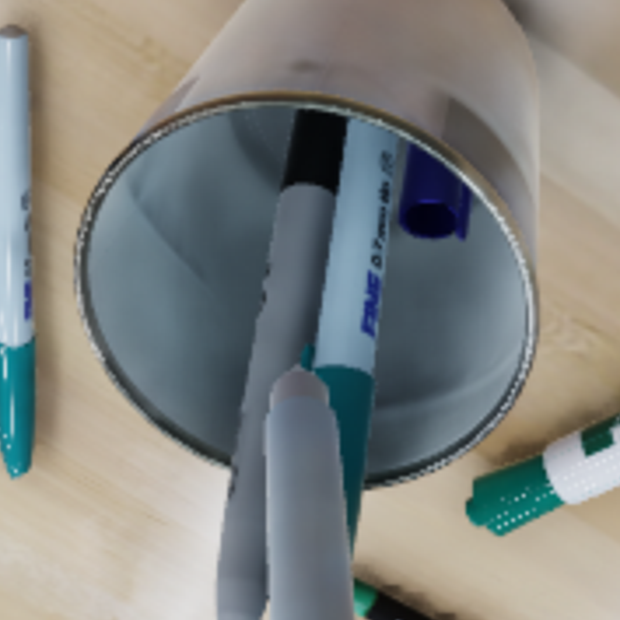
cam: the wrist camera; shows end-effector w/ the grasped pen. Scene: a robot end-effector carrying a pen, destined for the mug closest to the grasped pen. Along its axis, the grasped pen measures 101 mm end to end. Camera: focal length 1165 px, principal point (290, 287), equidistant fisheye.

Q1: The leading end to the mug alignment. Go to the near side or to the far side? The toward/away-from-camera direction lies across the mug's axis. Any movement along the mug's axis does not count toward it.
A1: Near side

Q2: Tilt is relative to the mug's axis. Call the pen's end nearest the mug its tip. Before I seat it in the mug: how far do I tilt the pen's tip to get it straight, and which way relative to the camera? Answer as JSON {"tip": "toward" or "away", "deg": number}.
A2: {"tip": "toward", "deg": 5}

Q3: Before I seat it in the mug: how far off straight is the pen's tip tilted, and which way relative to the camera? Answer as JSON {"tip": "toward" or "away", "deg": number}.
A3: {"tip": "away", "deg": 5}

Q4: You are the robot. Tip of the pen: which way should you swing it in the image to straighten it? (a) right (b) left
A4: a

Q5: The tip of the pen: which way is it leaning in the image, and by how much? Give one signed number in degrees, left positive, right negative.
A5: 12°
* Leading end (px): (297, 365)
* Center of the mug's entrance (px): (298, 317)
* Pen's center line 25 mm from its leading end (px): (304, 471)
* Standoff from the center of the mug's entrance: 5.7 mm
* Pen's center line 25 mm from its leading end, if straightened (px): (262, 472)
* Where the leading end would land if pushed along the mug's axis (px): (304, 344)
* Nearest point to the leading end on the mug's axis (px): (291, 338)
